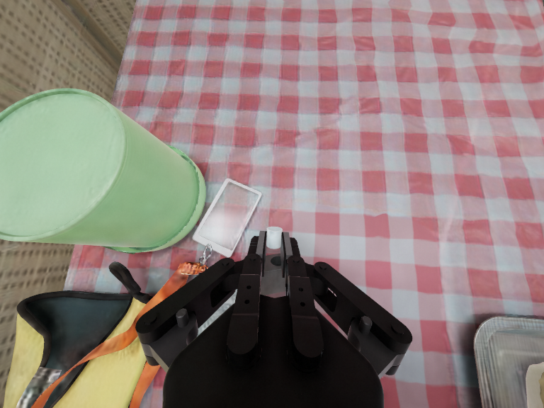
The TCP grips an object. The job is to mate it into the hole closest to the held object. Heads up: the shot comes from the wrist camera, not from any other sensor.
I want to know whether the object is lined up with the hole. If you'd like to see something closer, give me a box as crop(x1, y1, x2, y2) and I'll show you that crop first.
crop(220, 210, 320, 310)
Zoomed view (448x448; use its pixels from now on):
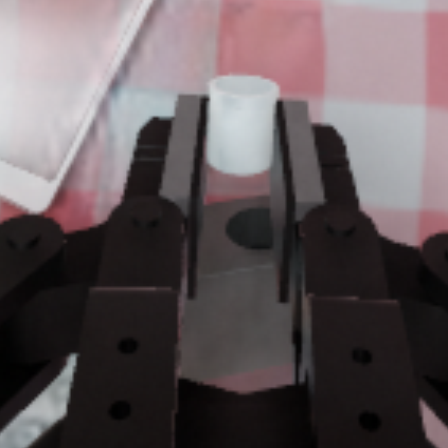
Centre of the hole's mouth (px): (260, 227)
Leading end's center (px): (239, 163)
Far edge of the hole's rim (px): (259, 206)
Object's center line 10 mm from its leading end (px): (242, 118)
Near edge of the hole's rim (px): (261, 249)
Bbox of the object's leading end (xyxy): [206, 150, 272, 177]
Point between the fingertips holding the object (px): (239, 153)
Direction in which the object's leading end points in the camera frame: [-0.05, 0.98, 0.19]
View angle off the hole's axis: 54 deg
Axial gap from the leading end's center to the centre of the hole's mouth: 18.3 mm
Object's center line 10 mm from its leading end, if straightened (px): (237, 121)
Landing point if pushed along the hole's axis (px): (243, 234)
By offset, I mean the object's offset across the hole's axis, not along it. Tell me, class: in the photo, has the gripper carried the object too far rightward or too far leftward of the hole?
It has carried it too far leftward.
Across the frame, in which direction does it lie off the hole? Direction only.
left
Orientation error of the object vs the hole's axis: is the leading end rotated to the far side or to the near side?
Near side
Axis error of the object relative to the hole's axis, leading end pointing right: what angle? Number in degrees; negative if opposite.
-6
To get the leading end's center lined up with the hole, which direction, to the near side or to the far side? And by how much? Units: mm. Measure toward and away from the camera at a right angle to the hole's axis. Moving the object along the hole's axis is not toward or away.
2.4 mm to the far side
